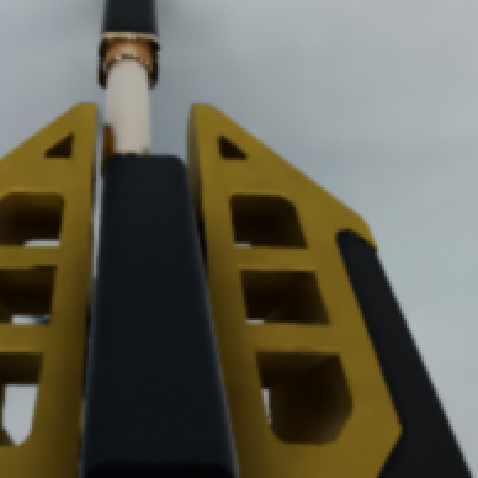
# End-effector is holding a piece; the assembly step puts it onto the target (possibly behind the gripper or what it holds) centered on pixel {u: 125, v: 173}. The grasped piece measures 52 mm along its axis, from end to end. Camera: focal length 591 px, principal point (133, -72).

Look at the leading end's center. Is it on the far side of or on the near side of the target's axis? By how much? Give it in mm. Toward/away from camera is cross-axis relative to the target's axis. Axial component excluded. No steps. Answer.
3 mm to the far side
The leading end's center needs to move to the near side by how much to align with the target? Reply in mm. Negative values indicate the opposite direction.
3
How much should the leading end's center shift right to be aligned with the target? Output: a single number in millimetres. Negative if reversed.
-3
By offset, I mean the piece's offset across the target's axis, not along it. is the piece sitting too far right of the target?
yes
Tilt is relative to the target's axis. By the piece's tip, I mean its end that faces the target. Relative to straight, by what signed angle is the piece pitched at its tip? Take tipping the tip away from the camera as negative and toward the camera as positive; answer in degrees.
-8°
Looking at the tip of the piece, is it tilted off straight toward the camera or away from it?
Away
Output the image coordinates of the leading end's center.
(144, 192)
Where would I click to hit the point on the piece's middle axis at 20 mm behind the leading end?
(147, 274)
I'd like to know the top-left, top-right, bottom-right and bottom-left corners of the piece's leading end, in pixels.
(103, 153), (187, 155), (184, 231), (102, 229)
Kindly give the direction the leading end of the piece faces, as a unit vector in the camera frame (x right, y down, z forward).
[-0.01, -0.15, 0.99]
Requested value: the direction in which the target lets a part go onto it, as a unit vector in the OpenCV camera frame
[0.00, -0.28, 0.96]
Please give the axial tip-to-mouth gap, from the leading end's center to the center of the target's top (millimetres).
1
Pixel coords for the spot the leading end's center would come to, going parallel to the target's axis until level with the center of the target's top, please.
(144, 188)
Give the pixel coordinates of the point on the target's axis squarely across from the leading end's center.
(125, 177)
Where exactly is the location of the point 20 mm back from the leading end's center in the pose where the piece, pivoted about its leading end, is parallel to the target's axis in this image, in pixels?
(146, 290)
